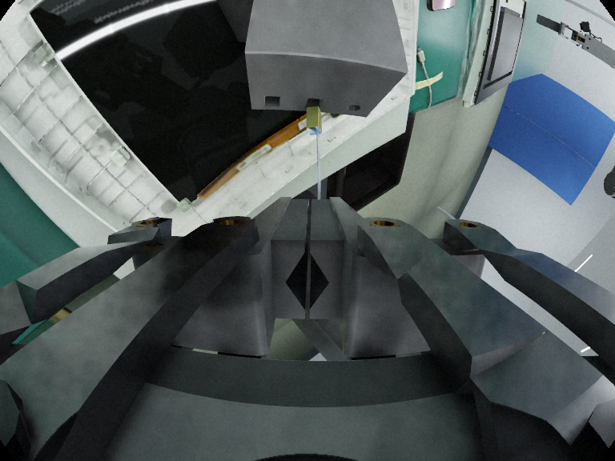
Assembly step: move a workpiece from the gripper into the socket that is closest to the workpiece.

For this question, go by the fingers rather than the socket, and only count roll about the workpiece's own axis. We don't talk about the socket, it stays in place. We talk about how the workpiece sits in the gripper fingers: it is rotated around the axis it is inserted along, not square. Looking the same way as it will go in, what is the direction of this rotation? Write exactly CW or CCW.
CCW
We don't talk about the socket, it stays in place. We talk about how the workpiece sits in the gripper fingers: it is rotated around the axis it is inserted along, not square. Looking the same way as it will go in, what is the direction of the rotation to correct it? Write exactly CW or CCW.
CW
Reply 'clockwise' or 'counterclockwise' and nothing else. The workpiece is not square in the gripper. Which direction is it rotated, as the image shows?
counterclockwise
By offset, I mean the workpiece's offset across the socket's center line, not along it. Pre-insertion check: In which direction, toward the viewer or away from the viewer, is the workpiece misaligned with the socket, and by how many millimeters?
Away from the viewer, 5.9 mm
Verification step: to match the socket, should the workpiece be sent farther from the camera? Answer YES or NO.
NO
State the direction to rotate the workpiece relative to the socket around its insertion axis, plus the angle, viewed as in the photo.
clockwise, 22.0°
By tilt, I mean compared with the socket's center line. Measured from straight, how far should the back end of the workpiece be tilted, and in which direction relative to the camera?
5.2°, away from the camera
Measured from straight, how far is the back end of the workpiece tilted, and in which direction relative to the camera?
5.2°, toward the camera
